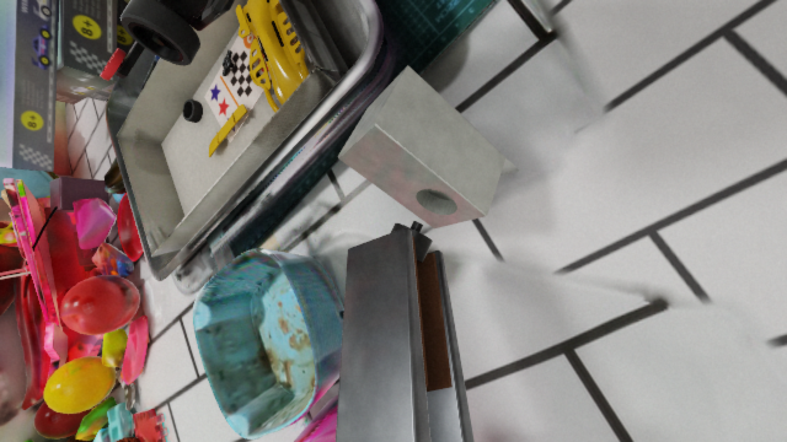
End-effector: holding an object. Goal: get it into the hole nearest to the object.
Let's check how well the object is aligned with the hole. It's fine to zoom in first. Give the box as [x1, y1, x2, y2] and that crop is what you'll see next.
[370, 160, 500, 290]
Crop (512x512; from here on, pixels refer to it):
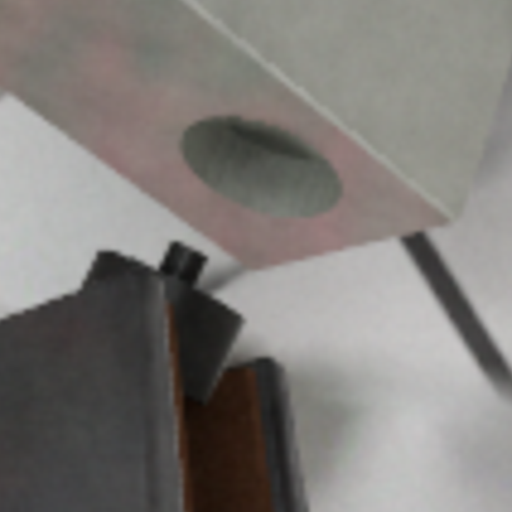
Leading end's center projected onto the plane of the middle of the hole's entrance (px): (233, 146)
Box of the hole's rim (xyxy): [180, 116, 341, 218]
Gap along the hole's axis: 13 mm
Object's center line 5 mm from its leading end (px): (167, 295)
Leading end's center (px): (189, 250)

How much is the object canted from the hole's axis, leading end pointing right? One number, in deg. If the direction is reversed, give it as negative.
3

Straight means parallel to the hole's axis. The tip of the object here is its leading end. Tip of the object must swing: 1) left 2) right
1
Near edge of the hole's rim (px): (278, 127)

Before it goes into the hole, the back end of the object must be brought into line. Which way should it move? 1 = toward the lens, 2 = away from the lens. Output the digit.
1

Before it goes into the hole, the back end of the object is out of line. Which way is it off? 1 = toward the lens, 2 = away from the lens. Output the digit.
2
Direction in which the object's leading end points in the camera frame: [0.45, -0.89, 0.12]
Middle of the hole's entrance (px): (259, 169)
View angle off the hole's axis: 60°
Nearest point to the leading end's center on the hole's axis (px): (217, 272)
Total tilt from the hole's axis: 17°
